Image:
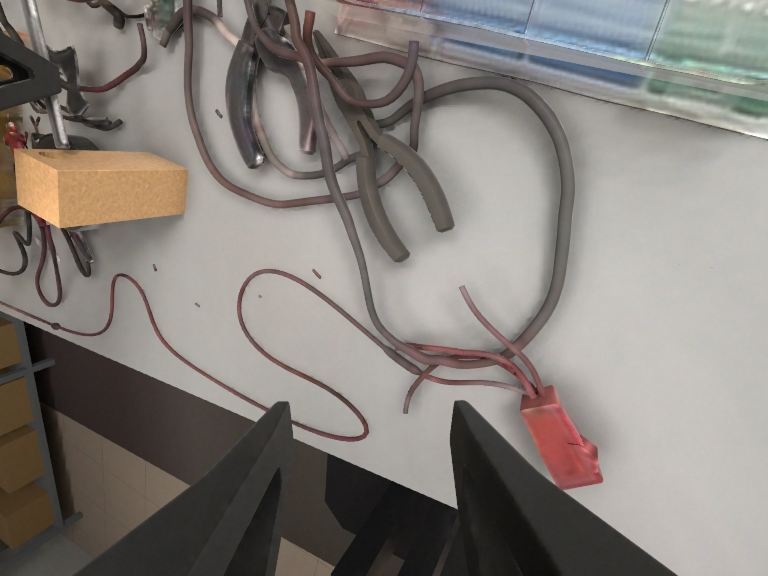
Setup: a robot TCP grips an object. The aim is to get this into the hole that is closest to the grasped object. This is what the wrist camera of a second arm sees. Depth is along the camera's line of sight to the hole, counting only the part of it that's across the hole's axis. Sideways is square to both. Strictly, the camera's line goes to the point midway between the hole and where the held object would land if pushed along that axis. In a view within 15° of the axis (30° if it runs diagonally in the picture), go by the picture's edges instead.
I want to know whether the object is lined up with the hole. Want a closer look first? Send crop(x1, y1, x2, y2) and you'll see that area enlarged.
crop(20, 80, 120, 180)
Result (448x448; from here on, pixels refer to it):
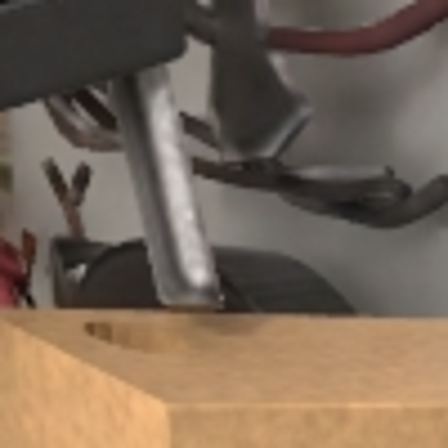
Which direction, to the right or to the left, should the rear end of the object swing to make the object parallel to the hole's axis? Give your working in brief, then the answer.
Leading end at [193, 312]
20 mm back along its center line: [156, 155]
If it were straight, that would be at [189, 160]
The difference has a component of 32.5 px to the left
At about 9.59 px/mm, that's 32.5 / 9.59 = 3.4 mm
Its rear end leans asin(3.4 / 20) = 10° that way, so its leading end points to the right
Final answer: right
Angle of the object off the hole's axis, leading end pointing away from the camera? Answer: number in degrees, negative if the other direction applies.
-8
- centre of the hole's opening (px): [135, 337]
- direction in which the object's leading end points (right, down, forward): [-0.05, 0.92, 0.39]
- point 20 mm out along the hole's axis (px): [129, 181]
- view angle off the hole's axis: 76°
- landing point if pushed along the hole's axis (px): [194, 331]
